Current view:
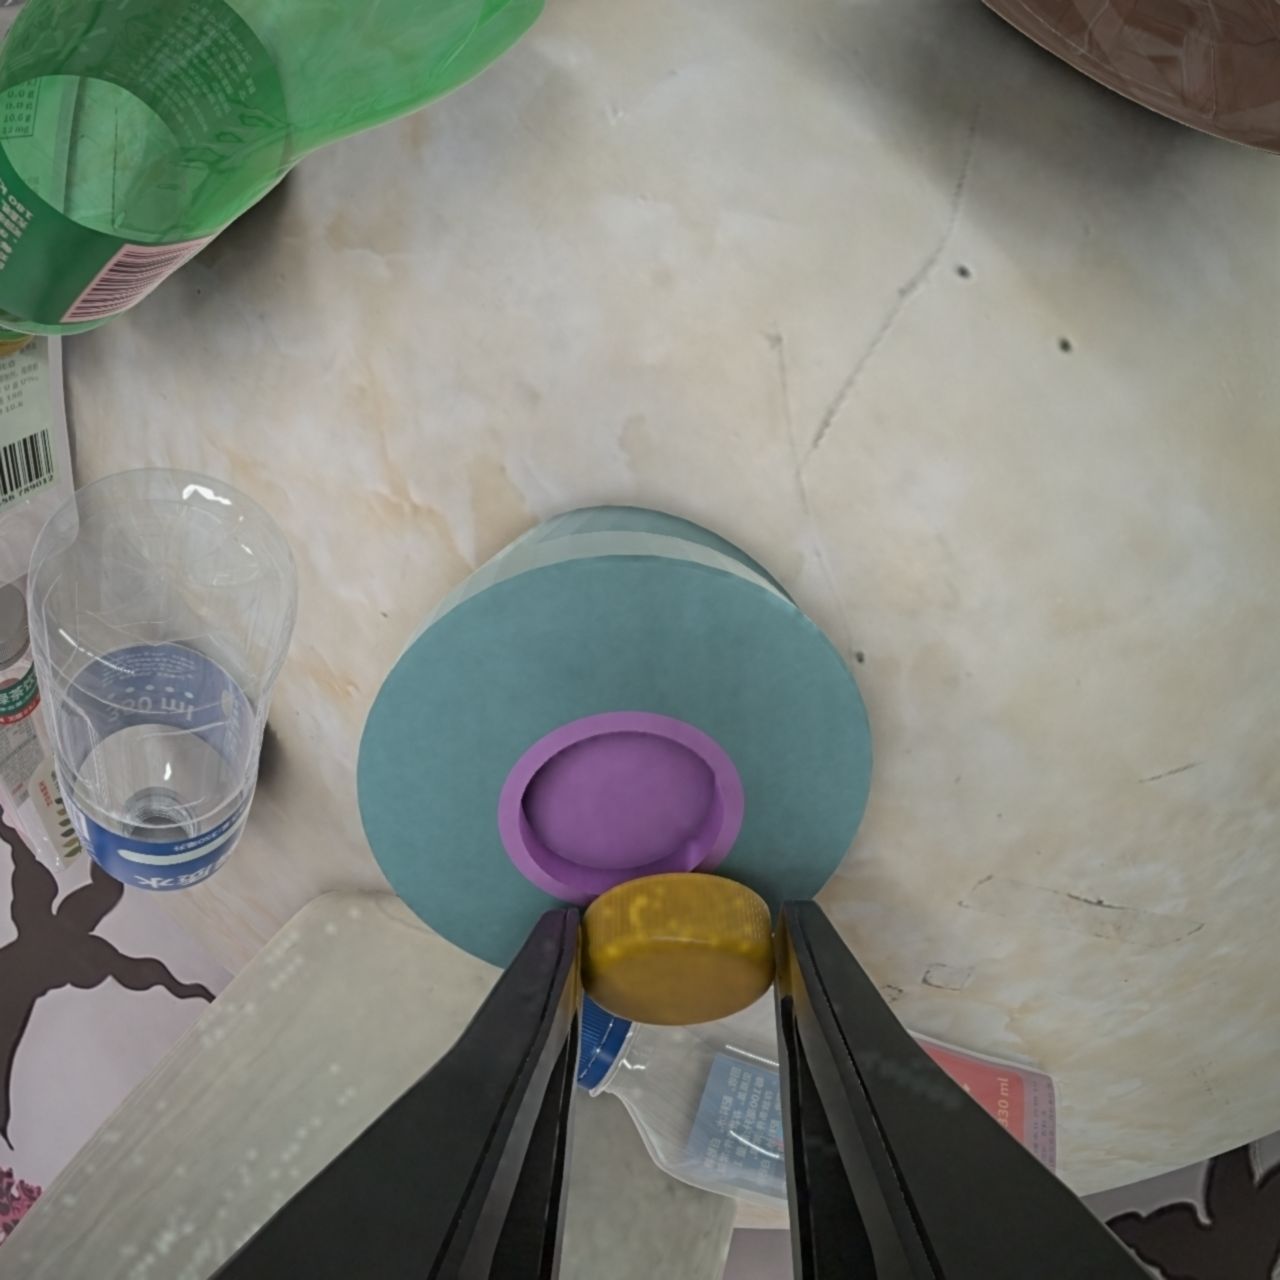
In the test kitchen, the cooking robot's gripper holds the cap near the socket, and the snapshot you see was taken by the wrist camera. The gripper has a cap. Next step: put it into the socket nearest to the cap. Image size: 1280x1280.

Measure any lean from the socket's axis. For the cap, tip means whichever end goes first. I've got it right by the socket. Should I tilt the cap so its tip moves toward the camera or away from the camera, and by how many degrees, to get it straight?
Tip away from the camera, 9°
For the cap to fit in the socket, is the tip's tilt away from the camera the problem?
No
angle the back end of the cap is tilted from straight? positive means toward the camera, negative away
-9°
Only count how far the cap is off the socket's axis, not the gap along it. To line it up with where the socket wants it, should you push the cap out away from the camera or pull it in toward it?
Pull in
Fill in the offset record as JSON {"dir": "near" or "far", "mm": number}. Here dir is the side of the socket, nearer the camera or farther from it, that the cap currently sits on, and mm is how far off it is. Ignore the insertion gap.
{"dir": "far", "mm": 18.8}
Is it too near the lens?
No
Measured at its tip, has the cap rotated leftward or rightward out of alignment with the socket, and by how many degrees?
Rightward, 8°
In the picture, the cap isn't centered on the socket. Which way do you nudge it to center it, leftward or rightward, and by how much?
Leftward, 4.9 mm
